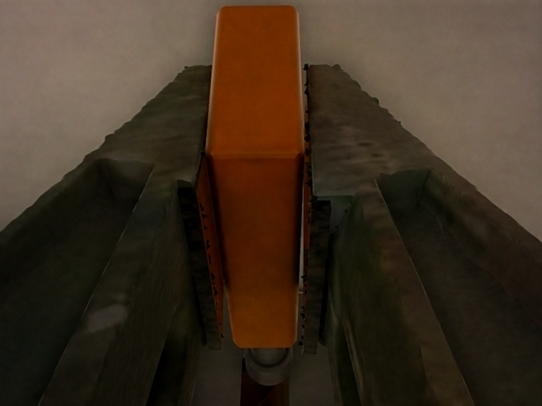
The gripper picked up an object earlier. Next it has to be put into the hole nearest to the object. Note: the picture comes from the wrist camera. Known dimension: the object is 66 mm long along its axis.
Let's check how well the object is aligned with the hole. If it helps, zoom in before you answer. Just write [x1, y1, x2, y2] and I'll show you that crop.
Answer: [190, 186, 410, 406]
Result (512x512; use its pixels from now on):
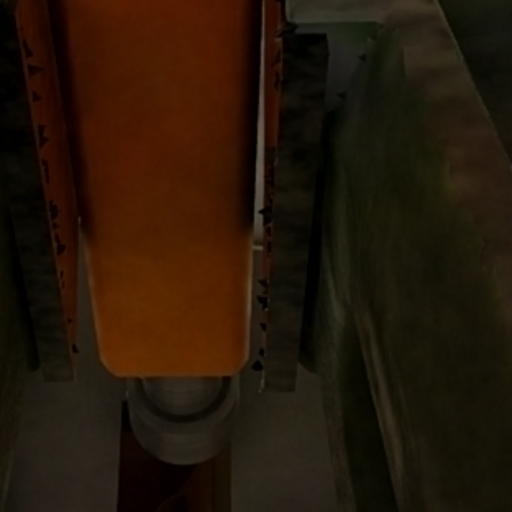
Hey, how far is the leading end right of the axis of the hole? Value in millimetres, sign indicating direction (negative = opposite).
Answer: -3
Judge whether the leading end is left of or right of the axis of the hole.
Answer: left
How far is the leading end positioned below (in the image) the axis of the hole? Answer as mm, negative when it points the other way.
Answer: +2
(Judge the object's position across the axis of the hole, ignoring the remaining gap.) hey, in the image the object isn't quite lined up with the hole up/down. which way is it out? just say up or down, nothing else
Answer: down
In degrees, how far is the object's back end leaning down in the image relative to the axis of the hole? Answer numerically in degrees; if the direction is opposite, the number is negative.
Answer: +2
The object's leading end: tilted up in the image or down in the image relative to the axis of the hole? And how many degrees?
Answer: up, 2 deg
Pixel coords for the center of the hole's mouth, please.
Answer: [175, 461]
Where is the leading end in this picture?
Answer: [184, 415]
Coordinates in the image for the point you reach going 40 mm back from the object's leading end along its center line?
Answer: [170, 111]
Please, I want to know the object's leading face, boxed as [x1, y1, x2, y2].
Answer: [130, 364, 238, 467]
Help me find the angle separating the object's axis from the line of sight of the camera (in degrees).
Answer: 22 deg
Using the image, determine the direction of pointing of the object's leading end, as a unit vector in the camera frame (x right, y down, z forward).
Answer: [0.01, 0.60, 0.80]
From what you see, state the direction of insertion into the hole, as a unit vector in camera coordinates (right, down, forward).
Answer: [-0.25, 0.61, 0.76]
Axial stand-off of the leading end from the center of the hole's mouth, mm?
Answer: 13 mm
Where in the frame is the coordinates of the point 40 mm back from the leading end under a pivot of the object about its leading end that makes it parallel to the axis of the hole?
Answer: [372, 106]
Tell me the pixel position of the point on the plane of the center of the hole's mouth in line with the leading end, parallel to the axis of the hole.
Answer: [144, 480]
